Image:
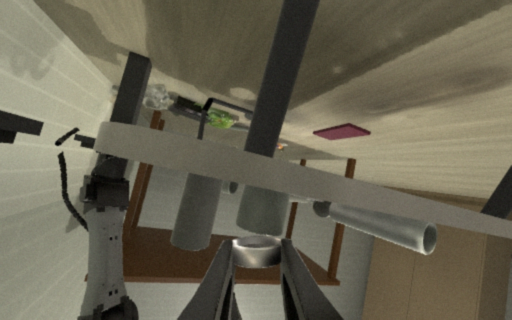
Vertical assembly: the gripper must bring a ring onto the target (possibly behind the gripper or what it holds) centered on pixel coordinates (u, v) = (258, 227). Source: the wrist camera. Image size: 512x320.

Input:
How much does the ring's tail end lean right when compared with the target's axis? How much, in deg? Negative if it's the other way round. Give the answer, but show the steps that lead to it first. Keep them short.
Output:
Leading end at (256, 241)
10 mm back along its center line: (256, 262)
If it were straight, that would be at (252, 261)
The difference has a component of 4.6 px right
At about 2.02 px/mm, that's 4.6 / 2.02 = 2.3 mm
Its tail end leans asin(2.3 / 10) = 13° that way, so its leading end points left
Answer: 13
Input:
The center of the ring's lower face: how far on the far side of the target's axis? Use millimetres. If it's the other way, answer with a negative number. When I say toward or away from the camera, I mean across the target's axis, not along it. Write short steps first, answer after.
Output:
Leading end at (256, 241), target at (258, 227)
Gap along the axis ≈ 5.1 mm
Pushed straight on, it lands at (258, 231)
Its miss has a component of 3.6 px towards the camera
Scale that way ≈ 0.49 px/mm
Offset = 3.6 / 0.49 = 7.3 mm
Answer: -7.3
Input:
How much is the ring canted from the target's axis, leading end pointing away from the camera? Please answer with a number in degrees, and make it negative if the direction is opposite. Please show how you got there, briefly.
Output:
Leading end at (256, 241)
10 mm back along its center line: (256, 262)
If it were straight, that would be at (252, 261)
The difference has a component of 0.4 px towards the camera
At about 0.85 px/mm, that's 0.4 / 0.85 = 0.5 mm
Its tail end leans asin(0.5 / 10) = 3° that way, so its leading end points away from the camera
Answer: 3
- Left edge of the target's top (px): (235, 221)
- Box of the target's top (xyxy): [235, 220, 282, 236]
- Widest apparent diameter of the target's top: 48 px
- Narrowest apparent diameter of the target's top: 12 px
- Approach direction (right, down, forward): [0.22, -0.97, 0.09]
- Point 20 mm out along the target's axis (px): (250, 264)
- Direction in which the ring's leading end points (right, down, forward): [-0.01, -0.99, 0.15]
